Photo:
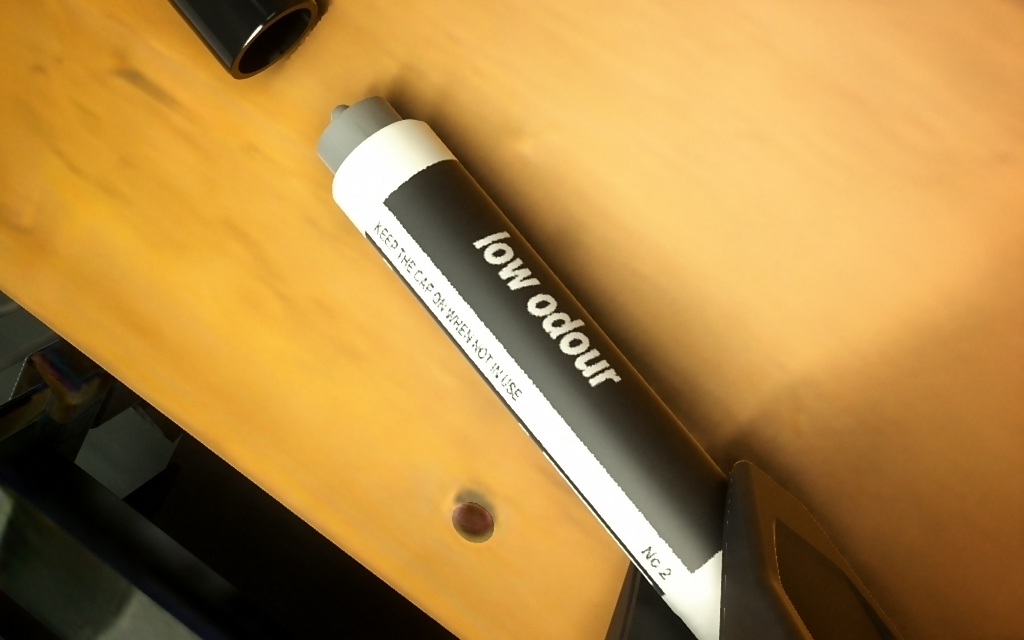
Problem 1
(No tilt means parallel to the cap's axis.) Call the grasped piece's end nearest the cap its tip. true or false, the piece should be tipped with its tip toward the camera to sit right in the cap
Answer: true

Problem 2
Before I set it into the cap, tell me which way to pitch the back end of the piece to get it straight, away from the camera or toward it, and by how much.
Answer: Away from the camera by 12.2°

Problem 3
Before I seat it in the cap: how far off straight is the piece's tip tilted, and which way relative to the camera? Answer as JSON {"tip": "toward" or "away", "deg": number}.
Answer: {"tip": "away", "deg": 12.2}

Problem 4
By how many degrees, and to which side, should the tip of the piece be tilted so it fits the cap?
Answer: 1.5° to the left

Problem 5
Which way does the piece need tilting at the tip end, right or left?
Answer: Left

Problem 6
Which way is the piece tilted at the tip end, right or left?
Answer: Right

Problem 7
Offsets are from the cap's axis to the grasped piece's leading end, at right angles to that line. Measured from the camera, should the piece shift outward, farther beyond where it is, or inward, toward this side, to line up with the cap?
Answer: Inward
